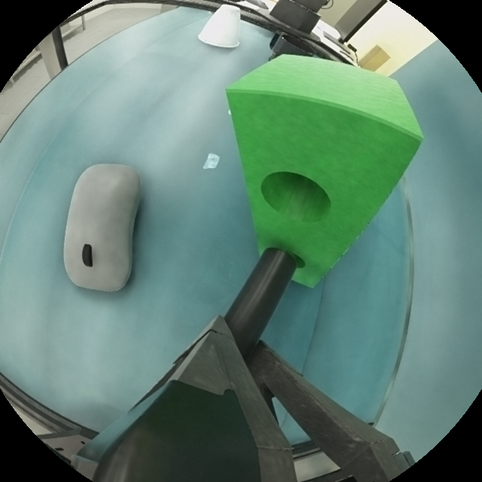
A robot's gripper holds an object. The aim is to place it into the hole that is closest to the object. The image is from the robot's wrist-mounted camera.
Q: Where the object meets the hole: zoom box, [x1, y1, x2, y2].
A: [210, 190, 400, 380]
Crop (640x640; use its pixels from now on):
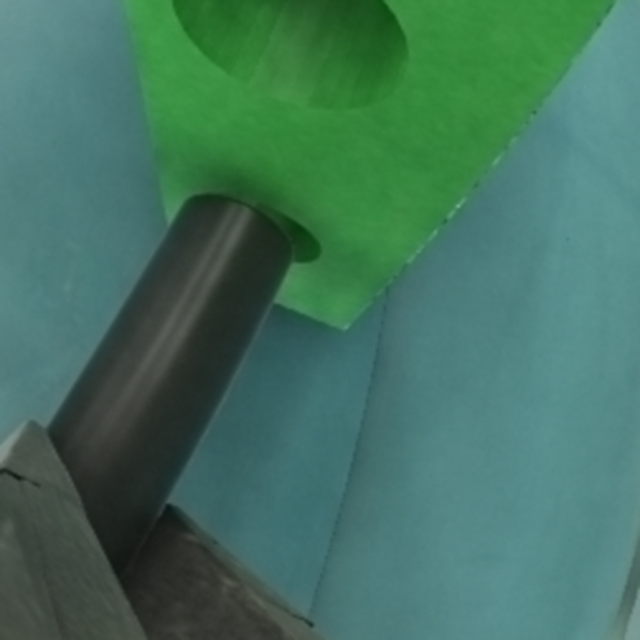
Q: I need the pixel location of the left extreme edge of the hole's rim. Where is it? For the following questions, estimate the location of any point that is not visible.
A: (190, 201)
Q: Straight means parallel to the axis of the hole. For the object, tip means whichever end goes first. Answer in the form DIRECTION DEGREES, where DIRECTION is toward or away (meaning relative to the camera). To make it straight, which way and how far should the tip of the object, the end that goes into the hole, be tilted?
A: toward 7
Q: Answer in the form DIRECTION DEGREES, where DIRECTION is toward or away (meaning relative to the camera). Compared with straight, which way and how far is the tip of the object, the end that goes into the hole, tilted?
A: away 7
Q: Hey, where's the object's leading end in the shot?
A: (238, 230)
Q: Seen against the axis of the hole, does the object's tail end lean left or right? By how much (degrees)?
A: left, 3°
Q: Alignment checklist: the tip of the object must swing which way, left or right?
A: left
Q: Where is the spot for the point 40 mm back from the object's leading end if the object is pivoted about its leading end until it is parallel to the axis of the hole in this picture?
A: (137, 441)
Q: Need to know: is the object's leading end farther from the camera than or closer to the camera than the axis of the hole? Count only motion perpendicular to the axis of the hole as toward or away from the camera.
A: closer
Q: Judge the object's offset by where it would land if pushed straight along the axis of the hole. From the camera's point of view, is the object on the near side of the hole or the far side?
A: The near side.
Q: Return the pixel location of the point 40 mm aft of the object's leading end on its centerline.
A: (125, 434)
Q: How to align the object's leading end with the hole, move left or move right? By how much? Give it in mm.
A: right, 2.8 mm
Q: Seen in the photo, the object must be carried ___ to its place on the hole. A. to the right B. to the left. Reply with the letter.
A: A
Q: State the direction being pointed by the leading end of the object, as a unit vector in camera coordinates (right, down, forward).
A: [0.50, -0.76, 0.42]
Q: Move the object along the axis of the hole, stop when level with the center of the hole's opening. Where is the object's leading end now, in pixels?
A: (251, 201)
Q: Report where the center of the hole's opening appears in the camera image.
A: (255, 229)
